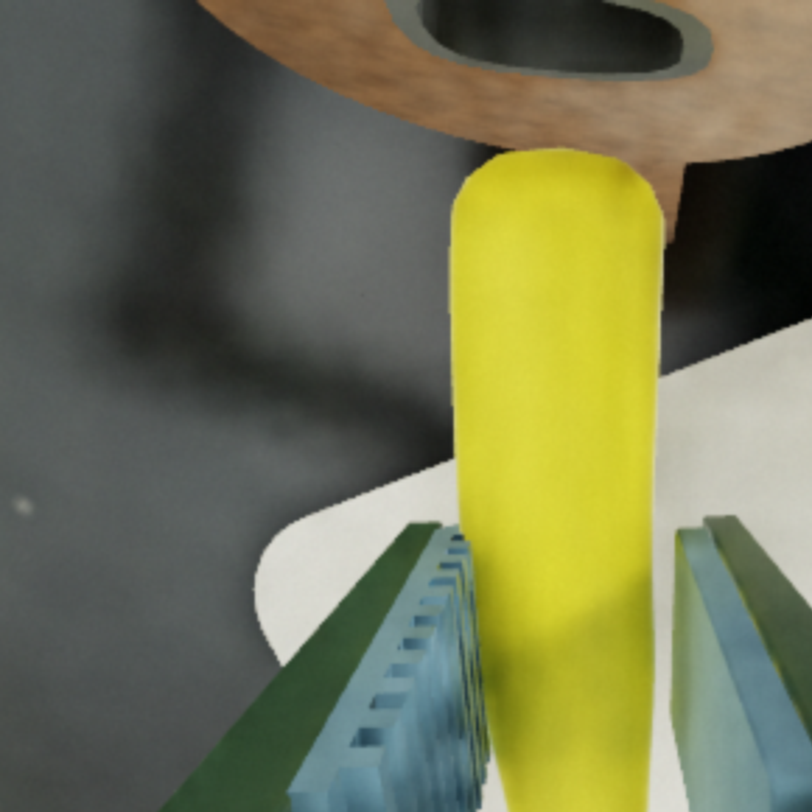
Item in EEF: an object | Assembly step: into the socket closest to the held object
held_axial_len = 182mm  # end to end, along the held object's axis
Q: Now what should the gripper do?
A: Swing the object's back end 9° left and 2° away from the camera, pivoting on its leading end. Then guide it straight in.
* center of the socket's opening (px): (552, 35)
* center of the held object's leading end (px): (545, 149)
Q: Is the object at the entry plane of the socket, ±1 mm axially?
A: no
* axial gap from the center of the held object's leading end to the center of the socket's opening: 8.3 mm
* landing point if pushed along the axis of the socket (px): (553, 38)
